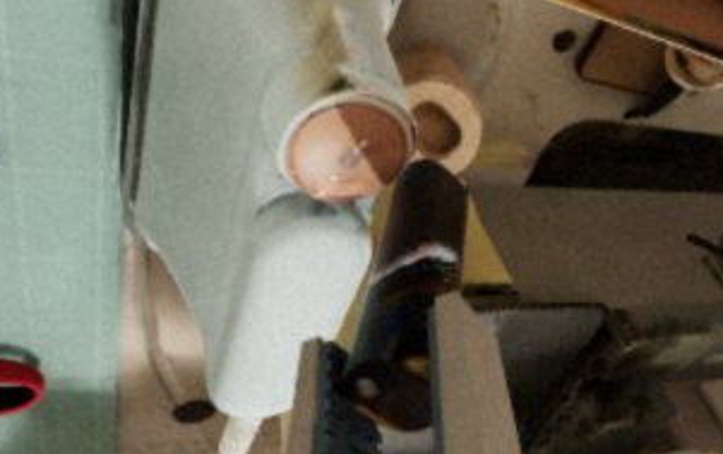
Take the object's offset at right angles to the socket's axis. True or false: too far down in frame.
True
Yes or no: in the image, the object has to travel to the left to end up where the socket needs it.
Yes
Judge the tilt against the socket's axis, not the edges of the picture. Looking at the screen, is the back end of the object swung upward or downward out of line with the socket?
downward
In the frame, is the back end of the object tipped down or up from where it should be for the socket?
down
